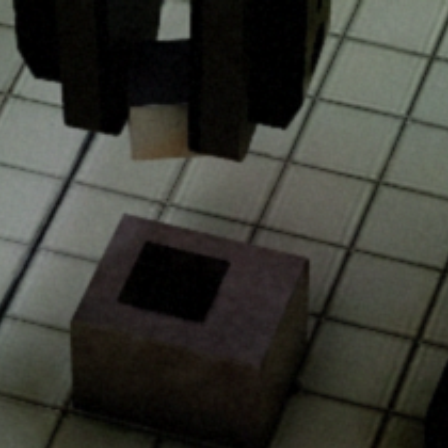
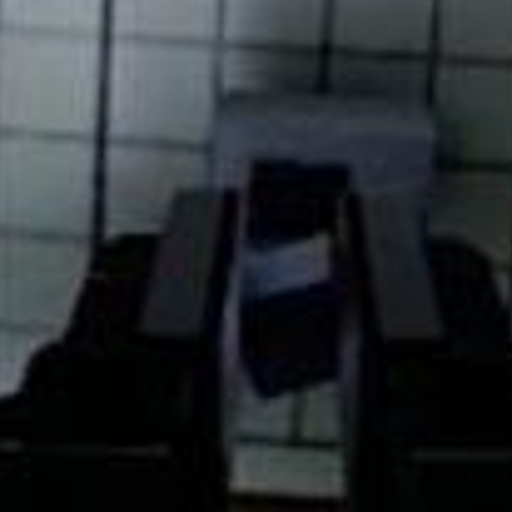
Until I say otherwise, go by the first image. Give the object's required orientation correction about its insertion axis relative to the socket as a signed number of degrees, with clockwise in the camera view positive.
23°
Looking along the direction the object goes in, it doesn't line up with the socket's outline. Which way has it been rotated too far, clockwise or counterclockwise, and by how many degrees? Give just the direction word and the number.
counterclockwise 23
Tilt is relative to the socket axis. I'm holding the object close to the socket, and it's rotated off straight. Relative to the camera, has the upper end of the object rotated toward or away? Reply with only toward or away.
toward
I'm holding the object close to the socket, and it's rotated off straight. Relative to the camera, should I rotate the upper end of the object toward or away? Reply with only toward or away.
away
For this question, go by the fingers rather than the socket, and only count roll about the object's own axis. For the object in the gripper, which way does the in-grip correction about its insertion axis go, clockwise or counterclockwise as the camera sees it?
clockwise
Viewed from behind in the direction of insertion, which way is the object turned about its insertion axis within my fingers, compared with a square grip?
Anticlockwise
